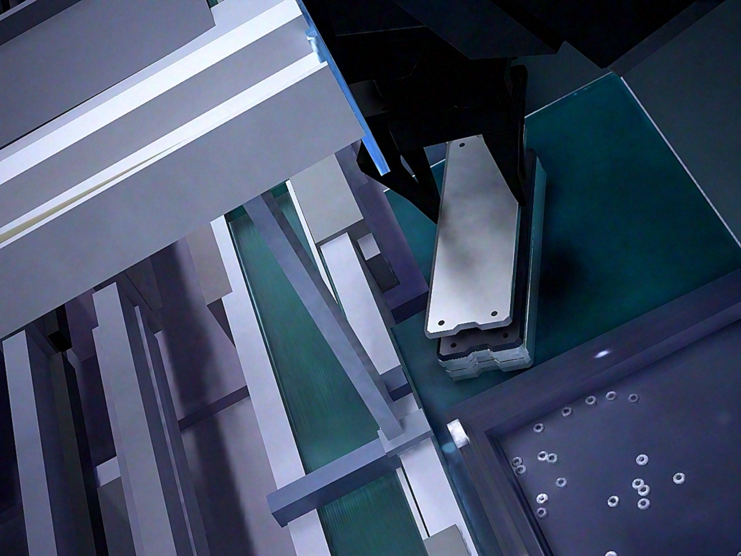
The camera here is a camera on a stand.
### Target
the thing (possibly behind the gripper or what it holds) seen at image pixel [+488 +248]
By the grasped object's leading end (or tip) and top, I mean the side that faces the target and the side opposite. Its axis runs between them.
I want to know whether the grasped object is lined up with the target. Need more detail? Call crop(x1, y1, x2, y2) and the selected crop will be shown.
crop(240, 20, 660, 440)
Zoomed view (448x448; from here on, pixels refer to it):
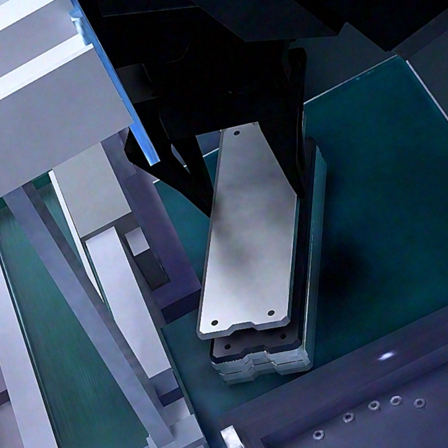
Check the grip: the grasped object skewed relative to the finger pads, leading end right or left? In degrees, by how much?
Can't tell exactly from this view: somewhere between 18 deg left and 14 deg right. I'd look again from closer, or from another side.
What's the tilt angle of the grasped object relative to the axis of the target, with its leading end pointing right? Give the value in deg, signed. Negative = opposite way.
-1
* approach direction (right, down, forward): [0.39, 0.67, 0.64]
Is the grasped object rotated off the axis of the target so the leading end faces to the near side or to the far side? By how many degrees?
far side, 1 deg
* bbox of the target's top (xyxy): [208, 136, 315, 361]
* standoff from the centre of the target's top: 1.8 cm
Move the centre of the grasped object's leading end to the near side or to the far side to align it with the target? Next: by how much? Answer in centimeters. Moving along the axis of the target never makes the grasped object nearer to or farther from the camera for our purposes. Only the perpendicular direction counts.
0.0 cm
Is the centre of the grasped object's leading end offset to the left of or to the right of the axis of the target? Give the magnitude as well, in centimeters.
right, 0.1 cm
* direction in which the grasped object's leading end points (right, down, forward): [0.37, 0.66, 0.66]
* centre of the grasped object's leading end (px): [254, 221]
